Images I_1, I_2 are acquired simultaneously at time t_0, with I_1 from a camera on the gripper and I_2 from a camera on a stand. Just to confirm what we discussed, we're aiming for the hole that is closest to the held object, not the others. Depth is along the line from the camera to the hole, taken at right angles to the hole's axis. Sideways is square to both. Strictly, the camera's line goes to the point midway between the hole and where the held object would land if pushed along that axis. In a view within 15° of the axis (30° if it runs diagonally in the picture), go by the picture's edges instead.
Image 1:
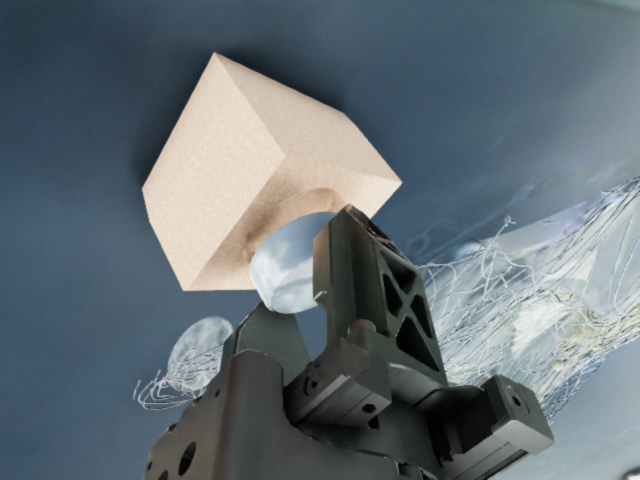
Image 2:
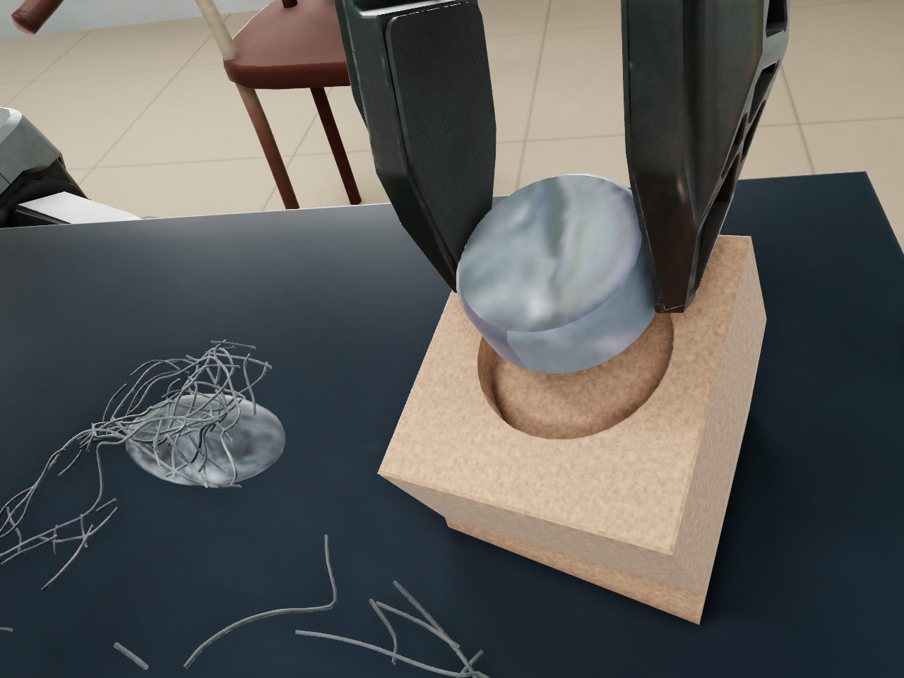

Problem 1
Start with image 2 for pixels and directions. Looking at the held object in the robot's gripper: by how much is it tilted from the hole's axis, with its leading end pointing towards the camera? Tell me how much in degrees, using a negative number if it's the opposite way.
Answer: 1
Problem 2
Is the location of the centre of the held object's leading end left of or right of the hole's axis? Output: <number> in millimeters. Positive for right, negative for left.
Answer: 5.4
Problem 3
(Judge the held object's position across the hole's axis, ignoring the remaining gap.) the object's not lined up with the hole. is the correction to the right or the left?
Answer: to the left
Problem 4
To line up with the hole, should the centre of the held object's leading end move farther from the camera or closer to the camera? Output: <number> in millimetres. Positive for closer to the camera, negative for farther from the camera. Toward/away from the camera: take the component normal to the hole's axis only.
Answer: 3.9
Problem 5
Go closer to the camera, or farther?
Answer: Closer.
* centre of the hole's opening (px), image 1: (295, 230)
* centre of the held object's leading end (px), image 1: (299, 249)
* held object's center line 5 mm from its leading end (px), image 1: (306, 261)
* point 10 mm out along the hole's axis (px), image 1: (309, 251)
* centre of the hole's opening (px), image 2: (570, 344)
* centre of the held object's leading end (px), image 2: (569, 290)
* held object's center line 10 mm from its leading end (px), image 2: (552, 260)
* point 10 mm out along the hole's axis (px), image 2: (554, 319)
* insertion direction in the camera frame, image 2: [0.43, 0.47, 0.77]
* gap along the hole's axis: 10.4 mm
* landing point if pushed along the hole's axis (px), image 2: (584, 317)
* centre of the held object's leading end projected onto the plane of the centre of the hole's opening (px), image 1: (284, 226)
